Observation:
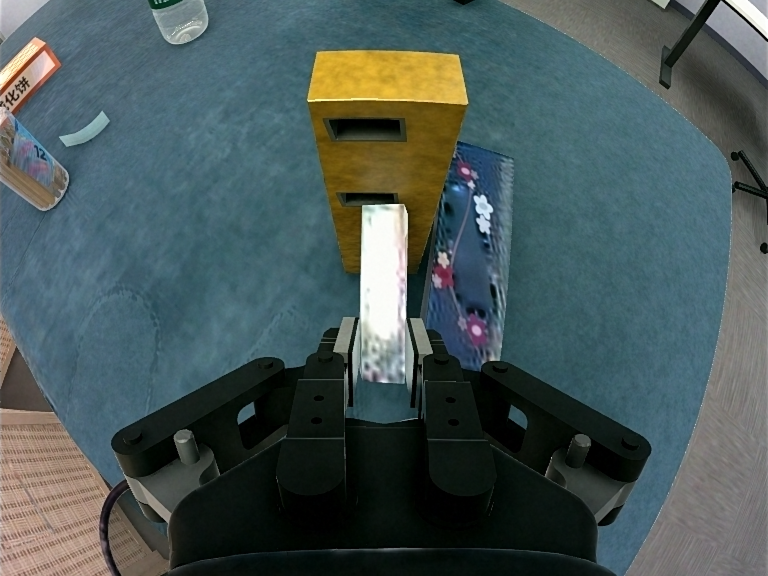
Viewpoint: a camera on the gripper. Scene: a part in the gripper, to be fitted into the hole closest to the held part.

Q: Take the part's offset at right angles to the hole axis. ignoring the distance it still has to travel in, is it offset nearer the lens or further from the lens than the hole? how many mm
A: further from the lens, 4.4 mm
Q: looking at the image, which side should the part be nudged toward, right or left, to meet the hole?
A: left
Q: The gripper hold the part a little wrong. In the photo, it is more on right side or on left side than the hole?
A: Right side
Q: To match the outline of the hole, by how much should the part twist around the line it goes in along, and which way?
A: Clockwise, 7.4°.
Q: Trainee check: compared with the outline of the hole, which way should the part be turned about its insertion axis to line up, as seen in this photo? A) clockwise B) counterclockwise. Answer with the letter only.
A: A
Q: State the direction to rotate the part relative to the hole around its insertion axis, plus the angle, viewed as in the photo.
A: clockwise, 7.4°
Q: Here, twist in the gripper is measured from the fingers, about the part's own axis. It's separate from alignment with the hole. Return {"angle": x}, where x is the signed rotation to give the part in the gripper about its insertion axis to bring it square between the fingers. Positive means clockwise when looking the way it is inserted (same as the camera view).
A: {"angle": 7.5}
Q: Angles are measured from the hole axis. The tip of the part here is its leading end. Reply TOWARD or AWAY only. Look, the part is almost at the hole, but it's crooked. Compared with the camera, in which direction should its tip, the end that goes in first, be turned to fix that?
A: AWAY
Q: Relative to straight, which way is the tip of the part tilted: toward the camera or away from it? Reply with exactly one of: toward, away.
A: toward
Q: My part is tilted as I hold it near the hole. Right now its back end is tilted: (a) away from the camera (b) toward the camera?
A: a
